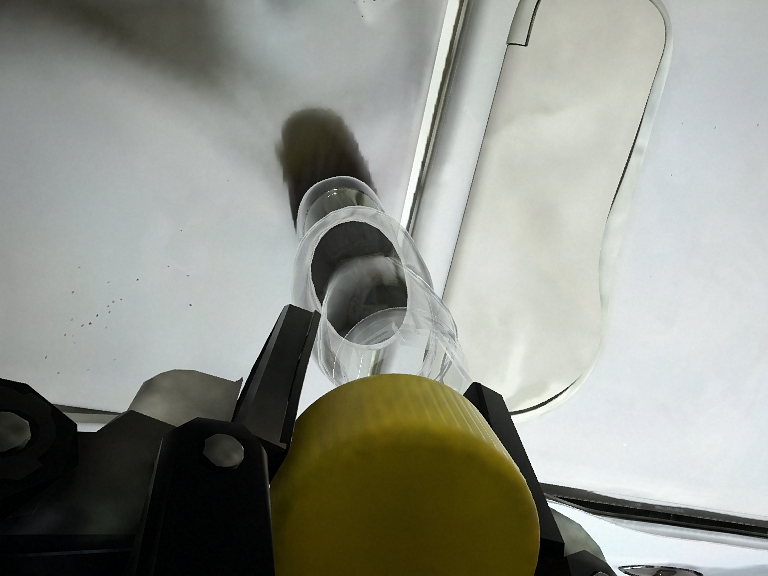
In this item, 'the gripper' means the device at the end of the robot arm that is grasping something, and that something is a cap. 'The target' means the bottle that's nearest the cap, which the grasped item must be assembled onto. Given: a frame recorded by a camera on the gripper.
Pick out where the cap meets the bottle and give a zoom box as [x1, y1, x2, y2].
[170, 176, 570, 576]
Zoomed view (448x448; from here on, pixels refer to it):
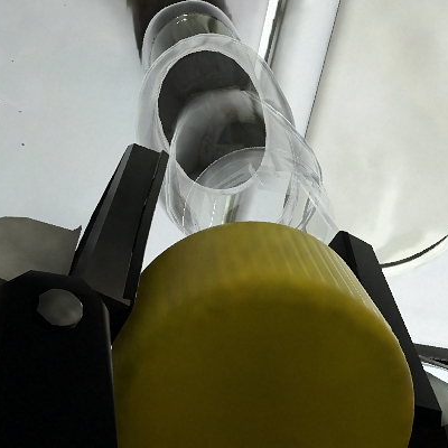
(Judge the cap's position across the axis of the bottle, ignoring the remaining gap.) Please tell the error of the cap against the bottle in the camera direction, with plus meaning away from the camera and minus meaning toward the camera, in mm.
-4.6 mm
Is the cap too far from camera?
No
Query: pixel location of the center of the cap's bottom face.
(244, 341)
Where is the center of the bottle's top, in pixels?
(272, 253)
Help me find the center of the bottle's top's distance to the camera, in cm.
10.7 cm
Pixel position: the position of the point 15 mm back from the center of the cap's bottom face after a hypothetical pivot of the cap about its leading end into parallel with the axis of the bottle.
(262, 422)
